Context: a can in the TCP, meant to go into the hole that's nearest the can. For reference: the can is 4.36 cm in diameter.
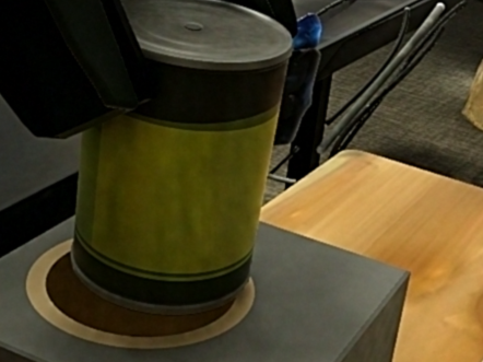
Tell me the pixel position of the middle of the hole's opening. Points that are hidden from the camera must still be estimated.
(143, 282)
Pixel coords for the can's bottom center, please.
(162, 262)
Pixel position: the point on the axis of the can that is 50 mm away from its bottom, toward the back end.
(187, 71)
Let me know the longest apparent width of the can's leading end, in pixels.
181 px
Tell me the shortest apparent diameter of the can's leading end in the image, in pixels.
97 px
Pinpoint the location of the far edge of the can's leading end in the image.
(164, 217)
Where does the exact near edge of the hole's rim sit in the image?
(138, 336)
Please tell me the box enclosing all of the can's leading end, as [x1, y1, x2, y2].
[70, 217, 250, 316]
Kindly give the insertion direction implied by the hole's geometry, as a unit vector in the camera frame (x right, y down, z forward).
[-0.13, 0.89, 0.44]
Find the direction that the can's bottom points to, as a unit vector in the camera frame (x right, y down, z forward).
[-0.18, 0.86, 0.47]
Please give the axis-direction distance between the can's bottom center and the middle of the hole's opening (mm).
3.0 mm
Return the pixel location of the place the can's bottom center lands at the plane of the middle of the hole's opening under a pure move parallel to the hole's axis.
(161, 273)
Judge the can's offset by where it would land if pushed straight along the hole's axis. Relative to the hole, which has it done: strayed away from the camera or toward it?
away
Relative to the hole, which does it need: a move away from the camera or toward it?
toward
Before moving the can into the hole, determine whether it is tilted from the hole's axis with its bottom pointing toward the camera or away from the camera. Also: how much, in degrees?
away, 2.6 deg
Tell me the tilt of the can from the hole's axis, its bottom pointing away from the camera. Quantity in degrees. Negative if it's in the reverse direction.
2.6
